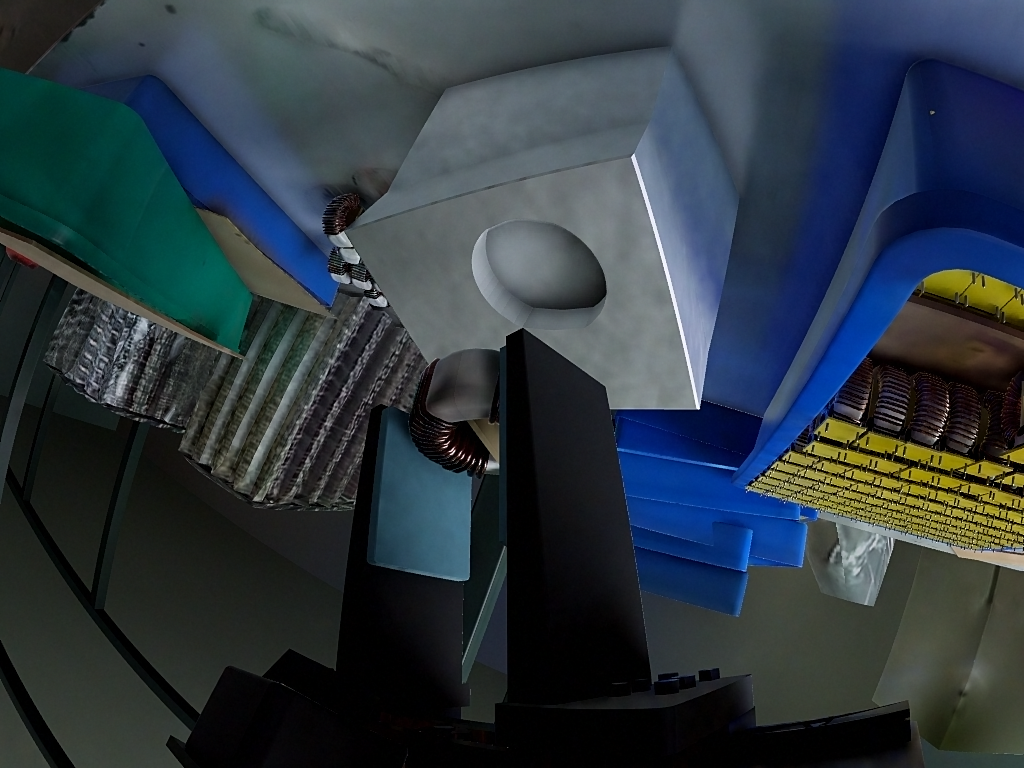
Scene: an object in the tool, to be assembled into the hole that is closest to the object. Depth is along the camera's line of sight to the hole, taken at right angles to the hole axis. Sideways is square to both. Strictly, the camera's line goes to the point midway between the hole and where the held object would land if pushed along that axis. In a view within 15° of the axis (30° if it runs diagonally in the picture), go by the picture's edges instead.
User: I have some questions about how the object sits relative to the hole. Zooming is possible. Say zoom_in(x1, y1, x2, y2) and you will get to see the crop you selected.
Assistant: zoom_in(270, 90, 700, 520)
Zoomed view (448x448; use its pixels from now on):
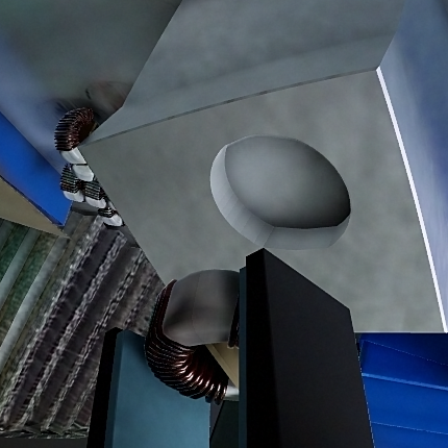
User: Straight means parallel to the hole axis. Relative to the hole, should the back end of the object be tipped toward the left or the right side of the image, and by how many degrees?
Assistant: Toward the left side, 16 degrees
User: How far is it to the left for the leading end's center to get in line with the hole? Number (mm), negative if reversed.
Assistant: +4.2
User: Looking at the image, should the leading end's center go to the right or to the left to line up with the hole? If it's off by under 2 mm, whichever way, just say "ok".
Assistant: Left
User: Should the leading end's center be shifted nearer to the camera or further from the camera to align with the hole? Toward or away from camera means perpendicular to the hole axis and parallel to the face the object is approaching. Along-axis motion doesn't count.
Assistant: Nearer
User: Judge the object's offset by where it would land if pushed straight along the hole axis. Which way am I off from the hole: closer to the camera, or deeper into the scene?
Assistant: Deeper into the scene.
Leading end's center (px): (233, 311)
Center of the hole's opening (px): (278, 198)
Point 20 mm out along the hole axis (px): (252, 243)
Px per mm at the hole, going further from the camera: 2.7
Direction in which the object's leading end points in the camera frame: [0.10, -0.79, 0.61]
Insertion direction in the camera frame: [0.36, -0.71, 0.60]
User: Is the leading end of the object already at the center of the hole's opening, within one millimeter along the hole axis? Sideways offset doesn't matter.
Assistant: No
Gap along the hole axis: 38.8 mm
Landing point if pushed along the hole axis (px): (286, 213)
